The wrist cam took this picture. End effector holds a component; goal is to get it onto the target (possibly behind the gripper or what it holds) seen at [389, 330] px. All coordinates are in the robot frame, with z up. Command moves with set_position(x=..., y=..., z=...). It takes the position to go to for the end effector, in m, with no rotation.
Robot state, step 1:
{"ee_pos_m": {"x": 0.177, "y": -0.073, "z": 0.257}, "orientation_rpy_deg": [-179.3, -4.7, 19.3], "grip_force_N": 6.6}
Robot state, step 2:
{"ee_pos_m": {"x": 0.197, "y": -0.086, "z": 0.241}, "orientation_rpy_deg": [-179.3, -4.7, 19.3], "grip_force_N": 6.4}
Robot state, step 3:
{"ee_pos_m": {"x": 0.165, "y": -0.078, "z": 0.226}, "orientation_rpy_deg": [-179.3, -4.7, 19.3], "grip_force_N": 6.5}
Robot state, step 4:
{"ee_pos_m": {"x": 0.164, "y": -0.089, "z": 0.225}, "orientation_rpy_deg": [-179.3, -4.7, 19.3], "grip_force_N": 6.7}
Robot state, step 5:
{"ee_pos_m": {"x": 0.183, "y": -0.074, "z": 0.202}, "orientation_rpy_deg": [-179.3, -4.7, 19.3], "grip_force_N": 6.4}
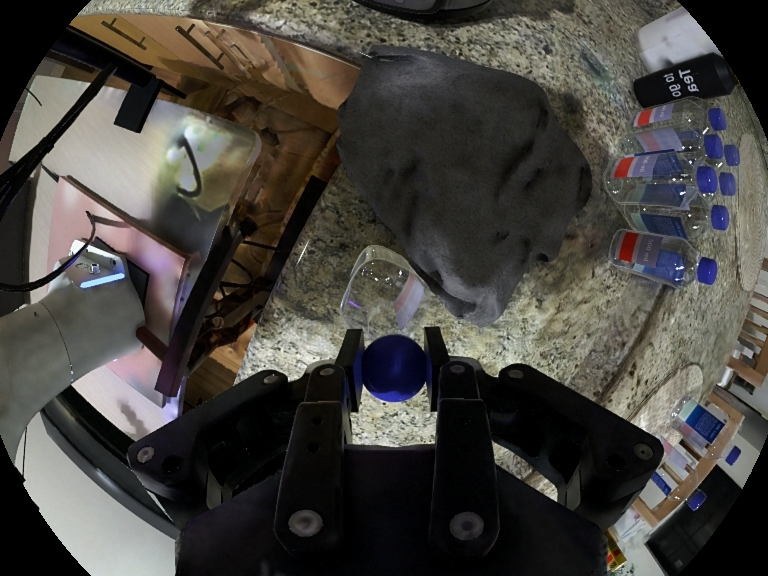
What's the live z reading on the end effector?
0.202

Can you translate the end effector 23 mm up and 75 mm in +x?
set_position(x=0.258, y=-0.074, z=0.225)

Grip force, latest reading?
6.4 N

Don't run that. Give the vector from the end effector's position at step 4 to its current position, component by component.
{"x": 0.019, "y": 0.015, "z": -0.023}
